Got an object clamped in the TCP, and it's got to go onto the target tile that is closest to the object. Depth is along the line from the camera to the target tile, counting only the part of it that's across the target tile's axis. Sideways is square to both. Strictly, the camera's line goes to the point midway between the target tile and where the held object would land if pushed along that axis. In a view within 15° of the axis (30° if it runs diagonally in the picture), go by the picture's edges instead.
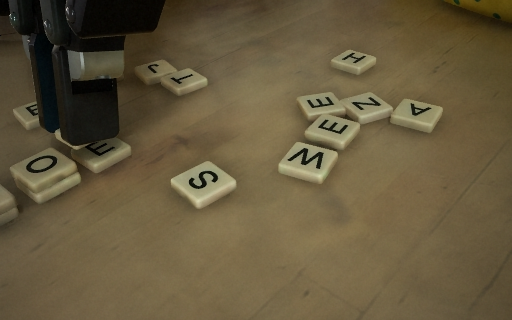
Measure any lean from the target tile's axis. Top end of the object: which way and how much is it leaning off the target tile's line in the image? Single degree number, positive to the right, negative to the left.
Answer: -4°

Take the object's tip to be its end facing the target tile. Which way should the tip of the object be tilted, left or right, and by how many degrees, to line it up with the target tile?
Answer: Left, 4 degrees

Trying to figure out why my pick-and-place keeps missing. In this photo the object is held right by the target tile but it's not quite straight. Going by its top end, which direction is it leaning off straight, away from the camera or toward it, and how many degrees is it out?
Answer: Away from the camera, 5°

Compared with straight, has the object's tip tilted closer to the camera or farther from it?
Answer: Closer to the camera.

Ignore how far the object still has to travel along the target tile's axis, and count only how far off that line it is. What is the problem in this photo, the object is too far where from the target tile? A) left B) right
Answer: A

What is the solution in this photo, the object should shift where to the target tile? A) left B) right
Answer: B

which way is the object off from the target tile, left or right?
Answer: left
